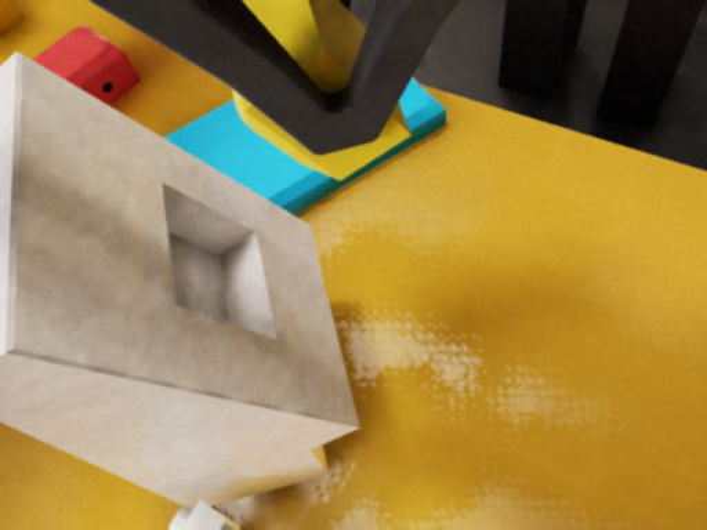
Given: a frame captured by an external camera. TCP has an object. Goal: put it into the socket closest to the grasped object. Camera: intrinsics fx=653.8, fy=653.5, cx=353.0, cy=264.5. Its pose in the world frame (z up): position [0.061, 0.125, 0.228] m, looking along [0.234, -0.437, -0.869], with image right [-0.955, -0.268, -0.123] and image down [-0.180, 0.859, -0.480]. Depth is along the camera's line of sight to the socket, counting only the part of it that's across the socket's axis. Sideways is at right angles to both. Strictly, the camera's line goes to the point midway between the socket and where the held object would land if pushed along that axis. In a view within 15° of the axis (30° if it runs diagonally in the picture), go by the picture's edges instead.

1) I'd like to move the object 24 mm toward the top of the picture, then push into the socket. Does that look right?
No. That move goes the wrong way. Move the object 24 mm toward the bottom of the picture. Then slide it straight in.

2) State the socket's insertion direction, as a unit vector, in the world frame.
[0.78, 0.43, -0.46]

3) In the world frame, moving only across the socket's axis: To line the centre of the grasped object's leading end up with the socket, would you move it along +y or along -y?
+y

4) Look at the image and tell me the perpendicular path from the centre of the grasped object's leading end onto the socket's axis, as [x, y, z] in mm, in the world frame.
[-15.3, 11.8, -14.9]

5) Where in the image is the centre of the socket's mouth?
[221, 263]

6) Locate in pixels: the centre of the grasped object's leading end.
[268, 106]

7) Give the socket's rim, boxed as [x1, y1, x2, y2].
[161, 182, 276, 339]

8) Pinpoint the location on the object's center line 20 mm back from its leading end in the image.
[337, 55]

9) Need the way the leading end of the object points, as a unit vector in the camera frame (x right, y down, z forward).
[-0.80, 0.46, 0.39]

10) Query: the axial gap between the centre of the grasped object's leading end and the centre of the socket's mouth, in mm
34 mm

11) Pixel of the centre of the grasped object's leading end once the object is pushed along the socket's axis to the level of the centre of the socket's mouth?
[163, 182]

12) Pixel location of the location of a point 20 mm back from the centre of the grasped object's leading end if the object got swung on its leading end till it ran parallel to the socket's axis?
[338, 55]
